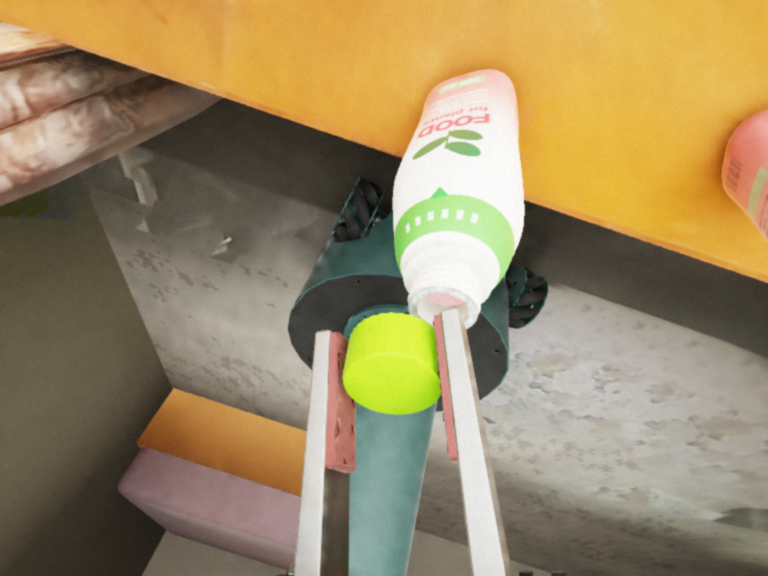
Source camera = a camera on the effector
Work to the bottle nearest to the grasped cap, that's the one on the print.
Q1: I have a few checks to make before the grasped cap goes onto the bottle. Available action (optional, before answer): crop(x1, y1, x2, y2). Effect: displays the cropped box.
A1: crop(270, 210, 530, 470)
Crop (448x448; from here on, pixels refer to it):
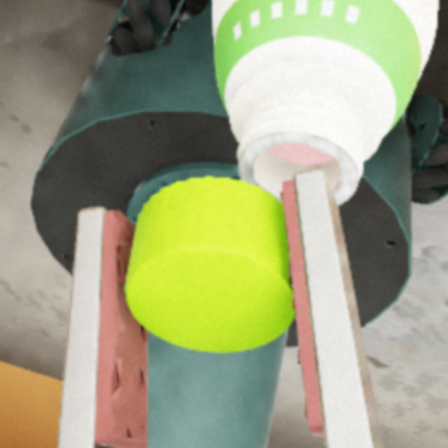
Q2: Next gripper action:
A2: Swing the grasped cap's rear end 7 deg to the left and 7 deg away from the viewer, pivoting on its leading end. Move the grasped cap 13.3 mm to the right and 1.9 mm toward the viewer. Then guide it straight on.
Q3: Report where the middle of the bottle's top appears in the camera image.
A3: [297, 174]
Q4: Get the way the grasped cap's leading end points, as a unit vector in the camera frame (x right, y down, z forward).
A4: [0.10, -0.63, 0.77]
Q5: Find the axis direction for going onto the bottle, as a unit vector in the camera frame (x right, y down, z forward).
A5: [0.22, -0.70, 0.68]
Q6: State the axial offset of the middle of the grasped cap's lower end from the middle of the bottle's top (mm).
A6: 18.0 mm
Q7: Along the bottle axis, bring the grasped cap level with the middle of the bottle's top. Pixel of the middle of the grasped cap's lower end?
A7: [233, 167]
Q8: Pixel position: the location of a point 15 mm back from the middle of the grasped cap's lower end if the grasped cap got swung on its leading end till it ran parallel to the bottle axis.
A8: [200, 304]
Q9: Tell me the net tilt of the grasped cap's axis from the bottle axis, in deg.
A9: 10 deg
